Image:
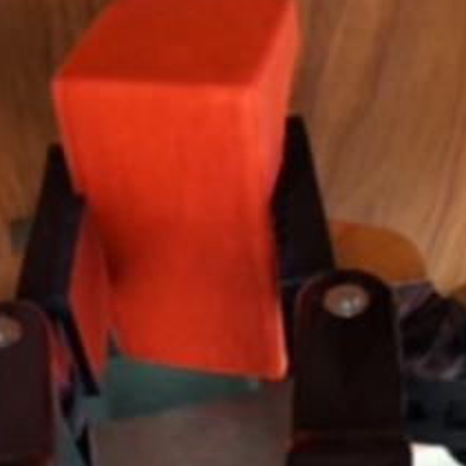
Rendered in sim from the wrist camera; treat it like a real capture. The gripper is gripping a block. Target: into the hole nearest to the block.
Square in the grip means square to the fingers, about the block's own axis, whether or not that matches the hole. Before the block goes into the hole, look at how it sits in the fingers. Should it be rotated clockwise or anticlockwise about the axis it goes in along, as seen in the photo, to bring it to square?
It should be rotated anticlockwise.
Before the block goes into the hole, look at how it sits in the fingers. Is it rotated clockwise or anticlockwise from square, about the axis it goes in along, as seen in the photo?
It's rotated clockwise from square.
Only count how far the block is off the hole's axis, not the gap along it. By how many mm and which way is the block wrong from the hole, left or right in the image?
12.1 mm right
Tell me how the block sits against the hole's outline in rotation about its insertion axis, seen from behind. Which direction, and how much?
Clockwise, 27 degrees
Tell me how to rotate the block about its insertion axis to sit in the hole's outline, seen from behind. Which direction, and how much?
Counterclockwise, 27 degrees
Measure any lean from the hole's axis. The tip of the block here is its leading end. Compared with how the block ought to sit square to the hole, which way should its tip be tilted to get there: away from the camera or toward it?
Away from the camera
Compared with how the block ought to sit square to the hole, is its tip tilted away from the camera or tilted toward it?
Toward it
